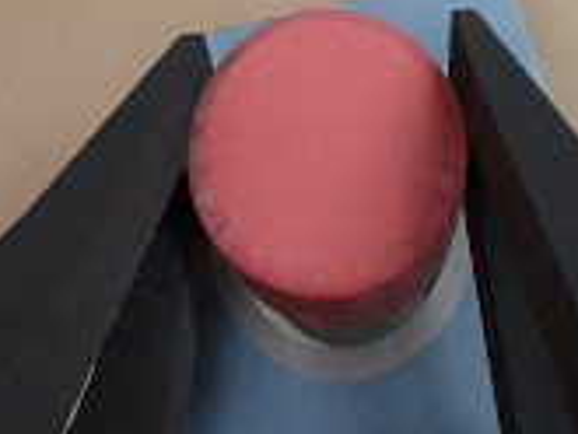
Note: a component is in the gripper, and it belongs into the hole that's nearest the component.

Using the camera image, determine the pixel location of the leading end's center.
(335, 177)

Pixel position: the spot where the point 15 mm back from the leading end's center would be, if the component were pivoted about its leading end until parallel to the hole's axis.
(305, 149)

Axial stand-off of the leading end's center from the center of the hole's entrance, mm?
15.7 mm

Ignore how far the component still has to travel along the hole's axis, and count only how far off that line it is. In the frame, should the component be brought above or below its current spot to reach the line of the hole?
Below

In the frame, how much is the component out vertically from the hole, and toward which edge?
0.8 mm, toward the top edge

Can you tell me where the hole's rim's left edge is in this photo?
(229, 211)

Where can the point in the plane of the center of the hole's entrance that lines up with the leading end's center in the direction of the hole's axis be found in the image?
(358, 199)

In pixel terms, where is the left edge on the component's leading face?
(213, 178)

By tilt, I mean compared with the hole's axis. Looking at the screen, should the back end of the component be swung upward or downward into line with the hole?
downward

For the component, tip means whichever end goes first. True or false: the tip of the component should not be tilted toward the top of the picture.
False
